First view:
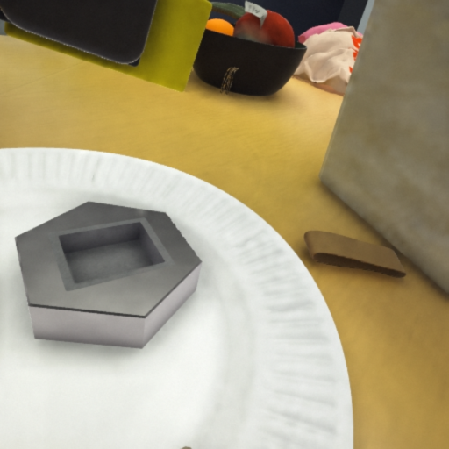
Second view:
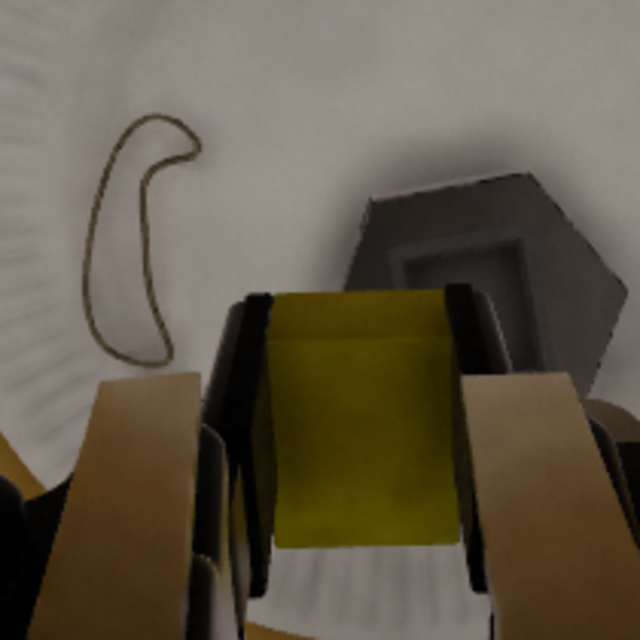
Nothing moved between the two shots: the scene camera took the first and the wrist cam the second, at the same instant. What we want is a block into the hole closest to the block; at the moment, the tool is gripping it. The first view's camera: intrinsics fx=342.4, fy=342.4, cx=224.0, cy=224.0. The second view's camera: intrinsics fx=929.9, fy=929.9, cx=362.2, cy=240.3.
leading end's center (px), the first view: (98, 51)
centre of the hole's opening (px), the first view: (111, 248)
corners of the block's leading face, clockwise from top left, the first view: (14, 10), (156, 62), (184, 94), (3, 35)
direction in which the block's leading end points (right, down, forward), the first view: [-0.38, 0.80, 0.47]
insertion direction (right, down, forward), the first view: [-0.19, 0.80, 0.56]
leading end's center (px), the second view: (363, 387)
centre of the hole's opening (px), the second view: (474, 320)
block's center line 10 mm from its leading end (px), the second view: (363, 421)
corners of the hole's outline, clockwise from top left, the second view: (401, 259), (522, 237), (546, 379), (427, 401)
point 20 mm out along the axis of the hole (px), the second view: (486, 339)
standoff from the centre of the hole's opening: 79 mm
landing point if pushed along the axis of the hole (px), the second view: (360, 294)
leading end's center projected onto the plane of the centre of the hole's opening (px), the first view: (101, 301)
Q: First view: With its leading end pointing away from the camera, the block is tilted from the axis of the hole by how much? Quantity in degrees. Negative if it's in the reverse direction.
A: -1
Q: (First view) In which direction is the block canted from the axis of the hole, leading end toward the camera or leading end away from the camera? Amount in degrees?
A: 1 deg toward
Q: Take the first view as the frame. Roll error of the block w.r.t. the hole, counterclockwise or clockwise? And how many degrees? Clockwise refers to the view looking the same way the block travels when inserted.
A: 9 deg clockwise
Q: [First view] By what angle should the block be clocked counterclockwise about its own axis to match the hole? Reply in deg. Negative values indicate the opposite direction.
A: 9
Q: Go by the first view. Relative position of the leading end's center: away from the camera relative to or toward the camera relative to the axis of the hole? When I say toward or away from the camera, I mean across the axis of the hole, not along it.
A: toward
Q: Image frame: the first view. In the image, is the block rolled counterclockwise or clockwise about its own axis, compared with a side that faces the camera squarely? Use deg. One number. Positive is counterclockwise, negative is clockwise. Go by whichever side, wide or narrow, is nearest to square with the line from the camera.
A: 8
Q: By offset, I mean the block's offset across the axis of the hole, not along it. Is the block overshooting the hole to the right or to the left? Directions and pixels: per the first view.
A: left
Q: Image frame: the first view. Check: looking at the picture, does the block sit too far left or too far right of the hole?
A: Too far left
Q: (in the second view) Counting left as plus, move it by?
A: -27 mm
